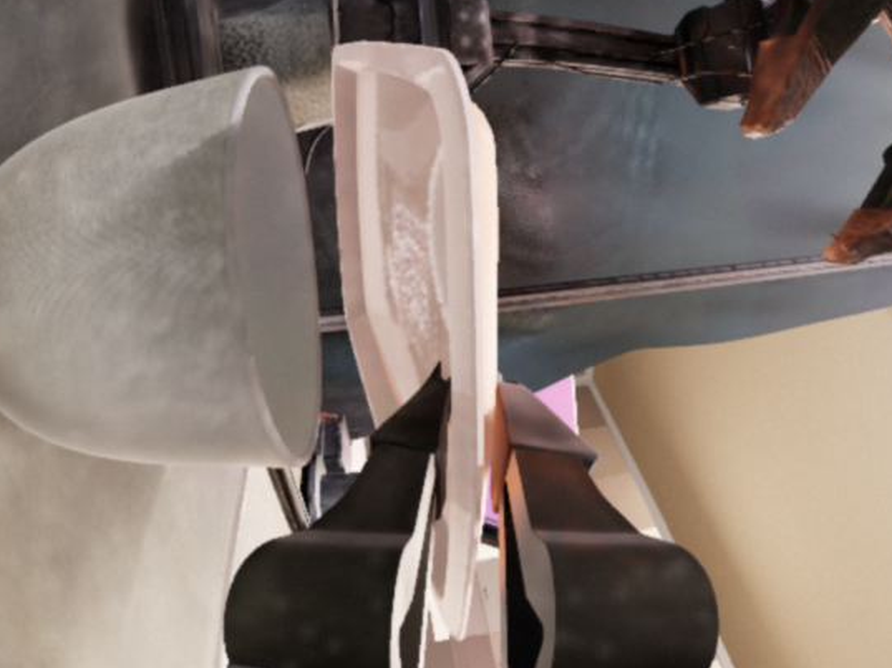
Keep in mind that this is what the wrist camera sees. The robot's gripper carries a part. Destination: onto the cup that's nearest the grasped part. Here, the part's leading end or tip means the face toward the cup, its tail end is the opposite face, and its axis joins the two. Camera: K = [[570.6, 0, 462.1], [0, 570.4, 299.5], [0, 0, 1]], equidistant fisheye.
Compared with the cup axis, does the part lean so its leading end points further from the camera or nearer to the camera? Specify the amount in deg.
10° nearer

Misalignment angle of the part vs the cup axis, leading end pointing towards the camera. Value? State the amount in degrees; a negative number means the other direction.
+10

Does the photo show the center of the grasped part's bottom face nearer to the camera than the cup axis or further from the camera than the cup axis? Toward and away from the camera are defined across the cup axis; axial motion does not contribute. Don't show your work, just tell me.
Further

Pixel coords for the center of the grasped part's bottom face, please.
x=363, y=264

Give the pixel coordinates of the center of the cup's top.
x=289, y=264

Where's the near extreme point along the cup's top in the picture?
x=235, y=268

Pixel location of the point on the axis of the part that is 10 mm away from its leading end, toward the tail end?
x=392, y=261

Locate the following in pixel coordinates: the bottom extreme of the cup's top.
x=315, y=456

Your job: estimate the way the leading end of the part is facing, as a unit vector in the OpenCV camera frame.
[-0.95, 0.11, -0.28]

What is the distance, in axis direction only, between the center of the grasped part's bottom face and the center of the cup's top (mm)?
22.2

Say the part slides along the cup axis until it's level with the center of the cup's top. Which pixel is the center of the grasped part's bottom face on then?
x=300, y=271

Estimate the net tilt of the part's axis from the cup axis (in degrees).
10
